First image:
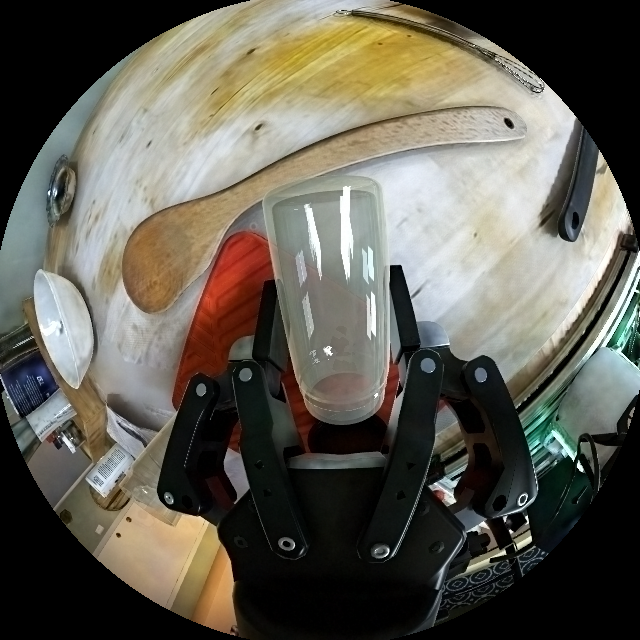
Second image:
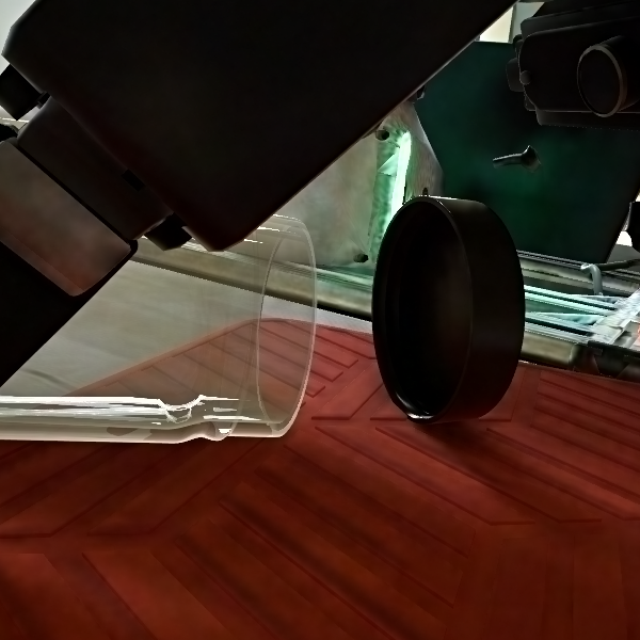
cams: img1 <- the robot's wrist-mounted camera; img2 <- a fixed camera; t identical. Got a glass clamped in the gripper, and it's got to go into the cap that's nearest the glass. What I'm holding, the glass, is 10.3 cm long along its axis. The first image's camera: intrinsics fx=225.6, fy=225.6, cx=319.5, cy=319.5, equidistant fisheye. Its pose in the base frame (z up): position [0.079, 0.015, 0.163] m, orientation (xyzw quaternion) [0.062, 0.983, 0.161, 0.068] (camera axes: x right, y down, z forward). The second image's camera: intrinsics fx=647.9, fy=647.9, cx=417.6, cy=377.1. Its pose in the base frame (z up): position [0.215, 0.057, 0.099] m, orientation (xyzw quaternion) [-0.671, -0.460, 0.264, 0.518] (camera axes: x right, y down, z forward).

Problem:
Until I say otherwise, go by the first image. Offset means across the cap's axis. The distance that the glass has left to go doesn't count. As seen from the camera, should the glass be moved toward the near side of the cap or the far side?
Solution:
near
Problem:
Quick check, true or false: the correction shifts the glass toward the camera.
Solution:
True
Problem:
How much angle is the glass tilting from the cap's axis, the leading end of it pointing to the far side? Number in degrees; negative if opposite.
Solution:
7
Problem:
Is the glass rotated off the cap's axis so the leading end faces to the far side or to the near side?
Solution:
Far side
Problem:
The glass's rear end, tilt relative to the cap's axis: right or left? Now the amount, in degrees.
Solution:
Right, 1°
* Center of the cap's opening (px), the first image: (347, 434)
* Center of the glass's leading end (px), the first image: (344, 394)
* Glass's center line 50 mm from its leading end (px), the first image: (336, 311)
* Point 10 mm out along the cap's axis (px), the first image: (346, 423)
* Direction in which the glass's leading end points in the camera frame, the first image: [0.12, 0.90, 0.41]
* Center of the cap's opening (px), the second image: (414, 312)
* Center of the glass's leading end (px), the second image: (282, 328)
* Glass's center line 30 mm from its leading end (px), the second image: (122, 311)
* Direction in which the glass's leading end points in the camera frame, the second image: [0.89, 0.07, 0.46]
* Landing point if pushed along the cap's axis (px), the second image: (412, 326)
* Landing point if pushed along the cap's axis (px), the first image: (348, 430)
